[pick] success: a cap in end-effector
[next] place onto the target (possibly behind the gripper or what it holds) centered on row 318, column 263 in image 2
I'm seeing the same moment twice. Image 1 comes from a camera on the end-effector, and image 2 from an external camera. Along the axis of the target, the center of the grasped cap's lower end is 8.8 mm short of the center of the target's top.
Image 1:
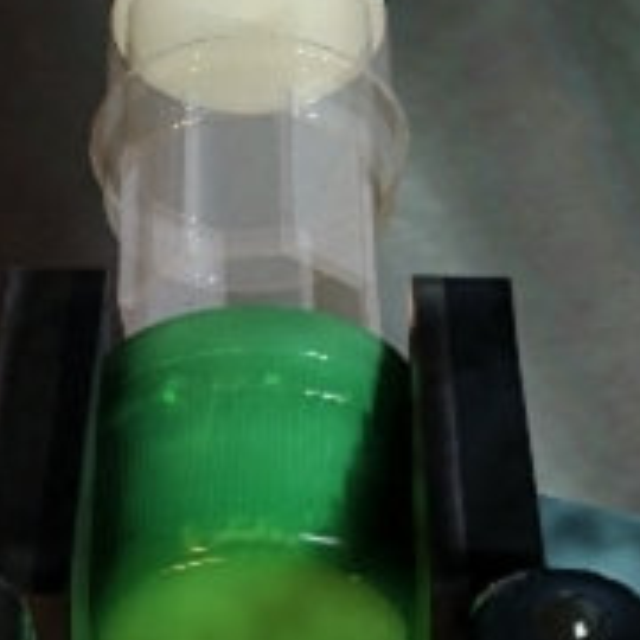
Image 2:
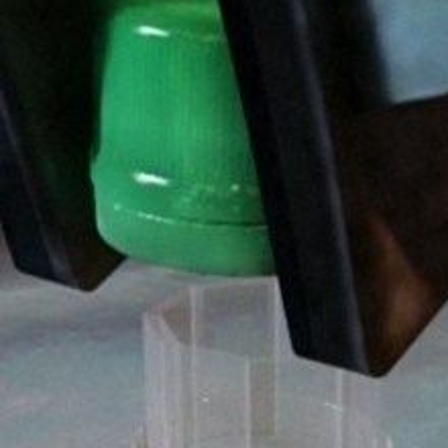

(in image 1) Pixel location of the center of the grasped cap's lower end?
[253, 404]
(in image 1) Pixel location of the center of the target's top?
[252, 325]
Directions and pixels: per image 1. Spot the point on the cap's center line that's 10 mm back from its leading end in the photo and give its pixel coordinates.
[253, 521]
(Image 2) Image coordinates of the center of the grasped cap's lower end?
[249, 227]
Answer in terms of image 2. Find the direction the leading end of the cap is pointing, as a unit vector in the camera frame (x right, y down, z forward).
[-0.04, 0.92, 0.38]
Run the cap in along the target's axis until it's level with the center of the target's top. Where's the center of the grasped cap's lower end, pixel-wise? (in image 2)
[249, 324]
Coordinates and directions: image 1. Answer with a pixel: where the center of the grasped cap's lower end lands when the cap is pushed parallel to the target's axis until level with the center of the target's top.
[252, 309]
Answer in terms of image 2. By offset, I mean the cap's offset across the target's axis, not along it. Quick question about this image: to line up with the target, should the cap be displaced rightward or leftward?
It should be displaced rightward.
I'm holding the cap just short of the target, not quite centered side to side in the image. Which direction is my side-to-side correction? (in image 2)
Rightward.
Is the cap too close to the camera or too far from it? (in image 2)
Too close
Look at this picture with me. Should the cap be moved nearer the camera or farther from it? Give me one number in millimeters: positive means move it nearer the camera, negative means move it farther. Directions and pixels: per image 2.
-2 mm
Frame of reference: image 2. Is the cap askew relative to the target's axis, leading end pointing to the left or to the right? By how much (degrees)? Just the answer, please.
1° left
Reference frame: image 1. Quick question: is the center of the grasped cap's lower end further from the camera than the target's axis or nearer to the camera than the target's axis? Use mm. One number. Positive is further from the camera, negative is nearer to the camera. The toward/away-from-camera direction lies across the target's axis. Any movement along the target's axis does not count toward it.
-2
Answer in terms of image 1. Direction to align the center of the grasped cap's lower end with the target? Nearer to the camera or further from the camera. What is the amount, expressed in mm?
2 mm further
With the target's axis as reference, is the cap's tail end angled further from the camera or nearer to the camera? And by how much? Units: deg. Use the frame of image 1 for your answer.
0°
